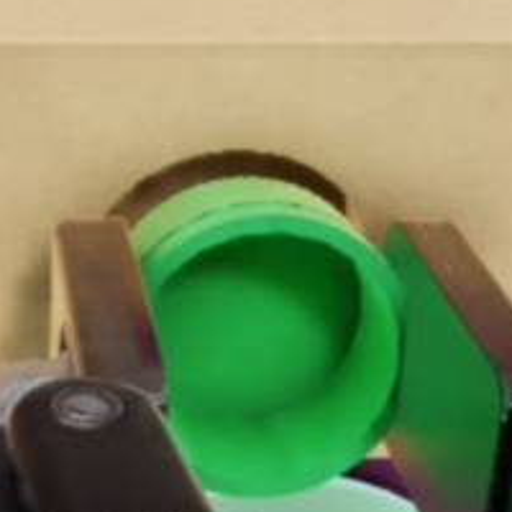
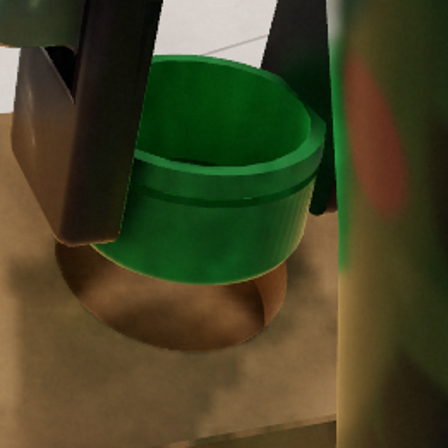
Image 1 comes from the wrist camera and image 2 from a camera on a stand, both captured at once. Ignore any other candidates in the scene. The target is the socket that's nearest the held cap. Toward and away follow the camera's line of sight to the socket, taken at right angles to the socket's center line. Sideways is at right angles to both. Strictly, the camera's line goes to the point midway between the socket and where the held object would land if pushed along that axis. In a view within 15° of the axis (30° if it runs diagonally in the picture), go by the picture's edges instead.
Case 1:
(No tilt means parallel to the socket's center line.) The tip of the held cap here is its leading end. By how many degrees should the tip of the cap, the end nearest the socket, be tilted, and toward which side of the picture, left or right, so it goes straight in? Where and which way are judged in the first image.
4° to the right

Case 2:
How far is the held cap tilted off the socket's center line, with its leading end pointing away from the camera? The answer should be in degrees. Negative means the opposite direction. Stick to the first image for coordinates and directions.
16

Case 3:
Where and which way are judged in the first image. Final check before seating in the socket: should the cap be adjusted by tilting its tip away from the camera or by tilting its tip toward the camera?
It should be adjusted by tilting its tip 16° toward the camera.
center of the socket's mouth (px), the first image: (224, 272)
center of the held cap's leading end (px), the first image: (235, 303)
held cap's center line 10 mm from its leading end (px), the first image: (252, 336)
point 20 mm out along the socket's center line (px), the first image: (256, 386)
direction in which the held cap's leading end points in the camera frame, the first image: [-0.02, -0.29, 0.96]
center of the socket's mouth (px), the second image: (171, 253)
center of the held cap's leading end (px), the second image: (183, 224)
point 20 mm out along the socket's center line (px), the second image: (211, 148)
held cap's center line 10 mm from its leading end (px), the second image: (194, 156)
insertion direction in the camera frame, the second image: [-0.13, 0.64, 0.76]
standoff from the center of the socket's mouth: 0.59 cm
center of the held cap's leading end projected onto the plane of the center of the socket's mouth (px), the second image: (172, 253)
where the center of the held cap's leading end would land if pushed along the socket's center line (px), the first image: (226, 272)
